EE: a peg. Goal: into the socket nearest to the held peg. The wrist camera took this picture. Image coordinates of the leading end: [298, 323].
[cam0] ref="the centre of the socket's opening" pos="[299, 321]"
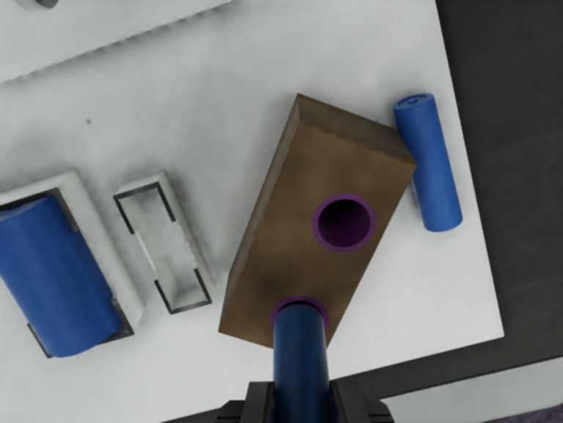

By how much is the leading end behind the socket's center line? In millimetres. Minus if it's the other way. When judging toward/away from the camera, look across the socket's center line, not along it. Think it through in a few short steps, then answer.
Leading end at [298, 323], socket at [299, 321]
Gap along the axis ≈ 11.7 mm
Pushed straight in, it lands at [298, 302]
Its miss has a component of 18.3 px toward the viewer
Scale that way ≈ 2.44 px/mm
Offset = 18.3 / 2.44 = 7.5 mm
Answer: -7.5
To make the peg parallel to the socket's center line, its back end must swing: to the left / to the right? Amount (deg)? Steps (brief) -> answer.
Leading end at [298, 323]
30 mm back along its center line: [301, 393]
If it were straight, that would be at [300, 387]
The difference has a component of 1.1 px to the right
At about 3.64 px/mm, that's 1.1 / 3.64 = 0.3 mm
Its back end leans asin(0.3 / 30) = 1° that way, so its leading end points to the left
Answer: Left, 1°
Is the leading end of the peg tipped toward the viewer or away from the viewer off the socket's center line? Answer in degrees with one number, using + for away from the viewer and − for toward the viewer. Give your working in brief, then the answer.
Leading end at [298, 323]
30 mm back along its center line: [301, 393]
If it were straight, that would be at [300, 387]
The difference has a component of 6.1 px away from the viewer
At about 2.85 px/mm, that's 6.1 / 2.85 = 2.1 mm
Its back end leans asin(2.1 / 30) = 4° that way, so its leading end points toward the viewer
Answer: -4
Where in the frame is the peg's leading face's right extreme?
[323, 322]
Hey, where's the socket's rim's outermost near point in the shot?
[298, 300]
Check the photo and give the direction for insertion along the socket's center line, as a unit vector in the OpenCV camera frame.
[0.01, -0.41, 0.91]
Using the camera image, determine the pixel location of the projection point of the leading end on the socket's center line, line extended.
[300, 342]
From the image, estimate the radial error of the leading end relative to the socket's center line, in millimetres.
7.5 mm
